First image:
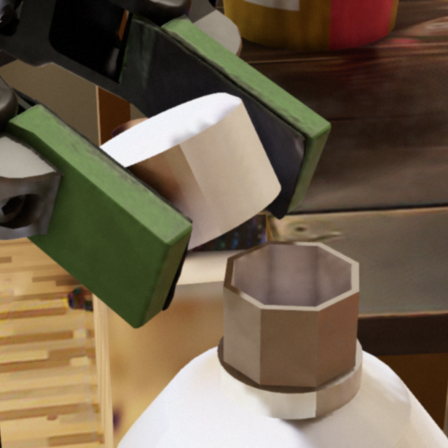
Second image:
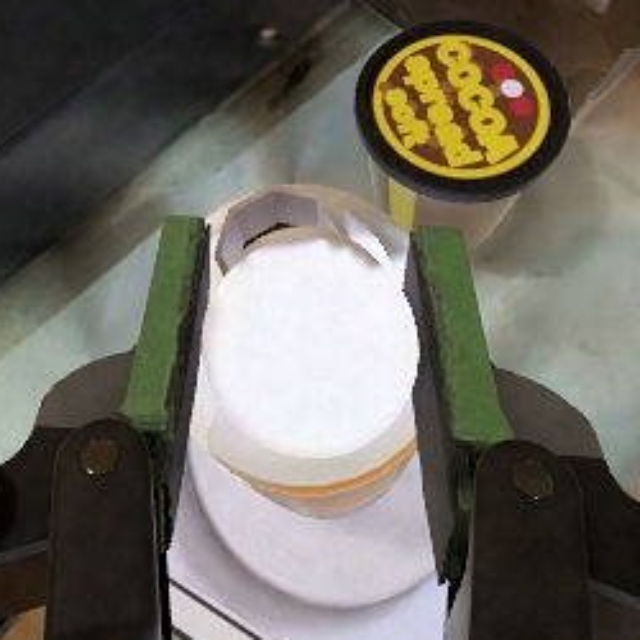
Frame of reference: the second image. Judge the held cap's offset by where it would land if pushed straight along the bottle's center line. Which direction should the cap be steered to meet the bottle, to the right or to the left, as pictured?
It should be steered to the left.
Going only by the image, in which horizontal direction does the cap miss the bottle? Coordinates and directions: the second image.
Rightward
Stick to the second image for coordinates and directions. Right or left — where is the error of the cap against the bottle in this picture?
Right
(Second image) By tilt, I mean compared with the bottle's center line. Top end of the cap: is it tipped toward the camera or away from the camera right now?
toward
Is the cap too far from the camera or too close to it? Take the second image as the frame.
Too close to the camera, by 17.9 mm.
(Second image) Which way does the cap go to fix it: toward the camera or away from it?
Away from the camera, 17.9 mm.
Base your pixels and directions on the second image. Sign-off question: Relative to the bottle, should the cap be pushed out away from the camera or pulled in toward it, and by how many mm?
Out away from the camera, 17.9 mm
